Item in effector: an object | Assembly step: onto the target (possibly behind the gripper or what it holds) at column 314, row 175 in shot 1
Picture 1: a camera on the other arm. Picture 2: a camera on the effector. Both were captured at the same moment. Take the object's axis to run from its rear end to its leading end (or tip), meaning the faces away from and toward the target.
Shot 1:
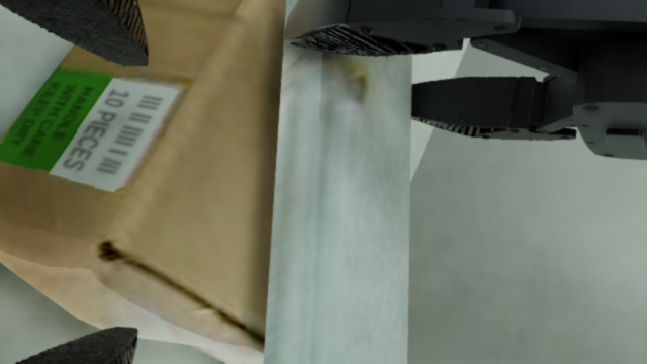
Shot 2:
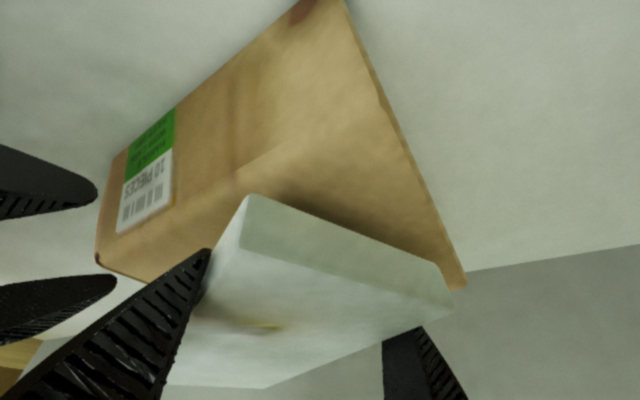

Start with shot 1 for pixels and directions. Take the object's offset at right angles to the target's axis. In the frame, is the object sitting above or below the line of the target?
Below
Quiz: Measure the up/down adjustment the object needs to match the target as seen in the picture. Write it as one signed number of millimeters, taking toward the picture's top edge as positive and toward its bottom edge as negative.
+5 mm
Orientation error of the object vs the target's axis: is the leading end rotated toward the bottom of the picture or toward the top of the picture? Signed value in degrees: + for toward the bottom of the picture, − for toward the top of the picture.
2
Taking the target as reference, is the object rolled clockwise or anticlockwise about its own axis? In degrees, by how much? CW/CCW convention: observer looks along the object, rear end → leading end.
anticlockwise, 24°
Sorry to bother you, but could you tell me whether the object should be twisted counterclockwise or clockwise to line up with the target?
Clockwise
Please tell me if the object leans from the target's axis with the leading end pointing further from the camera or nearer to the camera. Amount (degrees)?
nearer, 1°
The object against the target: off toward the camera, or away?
toward the camera
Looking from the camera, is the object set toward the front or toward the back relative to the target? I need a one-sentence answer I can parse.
It is set toward the front.
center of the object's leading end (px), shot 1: (331, 184)
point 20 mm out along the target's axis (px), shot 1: (345, 175)
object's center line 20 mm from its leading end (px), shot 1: (368, 182)
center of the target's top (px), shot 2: (295, 279)
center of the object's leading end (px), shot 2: (263, 314)
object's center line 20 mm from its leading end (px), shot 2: (259, 353)
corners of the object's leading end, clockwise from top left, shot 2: (250, 188), (437, 262), (268, 357), (155, 346)
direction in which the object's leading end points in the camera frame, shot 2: [-0.04, -0.71, 0.70]
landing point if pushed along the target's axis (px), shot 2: (268, 278)
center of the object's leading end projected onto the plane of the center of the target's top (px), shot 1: (294, 185)
